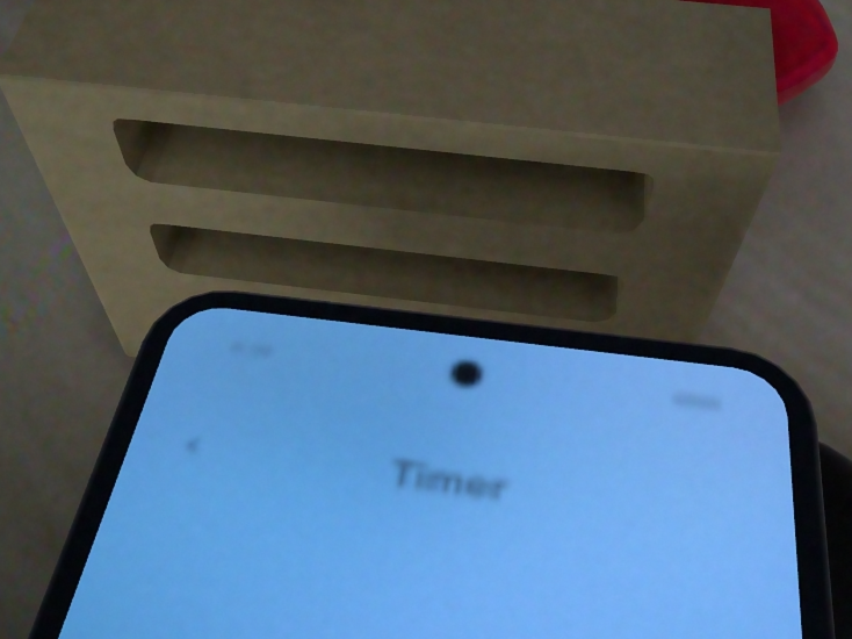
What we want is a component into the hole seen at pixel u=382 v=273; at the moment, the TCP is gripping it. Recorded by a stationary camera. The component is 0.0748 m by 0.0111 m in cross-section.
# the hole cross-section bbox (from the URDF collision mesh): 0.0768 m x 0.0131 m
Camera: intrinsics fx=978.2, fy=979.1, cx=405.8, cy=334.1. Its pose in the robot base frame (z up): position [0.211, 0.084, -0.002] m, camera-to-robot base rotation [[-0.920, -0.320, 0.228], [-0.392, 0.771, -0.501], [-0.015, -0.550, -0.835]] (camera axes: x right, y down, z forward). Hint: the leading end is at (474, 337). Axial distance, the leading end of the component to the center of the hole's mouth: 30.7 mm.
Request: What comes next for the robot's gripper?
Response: Shift the component 14 mm left and 33 mm away from the camera. Then slide it straight in.
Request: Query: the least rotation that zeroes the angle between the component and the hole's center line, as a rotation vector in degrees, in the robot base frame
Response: [-1, 0, 1]
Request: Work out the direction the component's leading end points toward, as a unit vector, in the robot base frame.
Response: [0.24, -0.97, -0.03]
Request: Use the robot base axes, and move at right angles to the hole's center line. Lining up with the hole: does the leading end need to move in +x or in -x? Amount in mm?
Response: +x, 17 mm
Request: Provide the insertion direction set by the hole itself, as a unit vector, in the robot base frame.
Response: [0.25, -0.97, 0.00]
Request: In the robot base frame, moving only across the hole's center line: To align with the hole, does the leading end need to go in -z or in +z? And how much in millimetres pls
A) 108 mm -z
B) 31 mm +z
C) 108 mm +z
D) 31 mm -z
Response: D
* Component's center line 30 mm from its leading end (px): (438, 579)
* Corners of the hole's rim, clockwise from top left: (146, 222), (626, 276), (612, 324), (164, 271)
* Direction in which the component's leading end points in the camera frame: [0.16, -0.81, 0.56]
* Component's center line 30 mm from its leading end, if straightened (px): (441, 583)
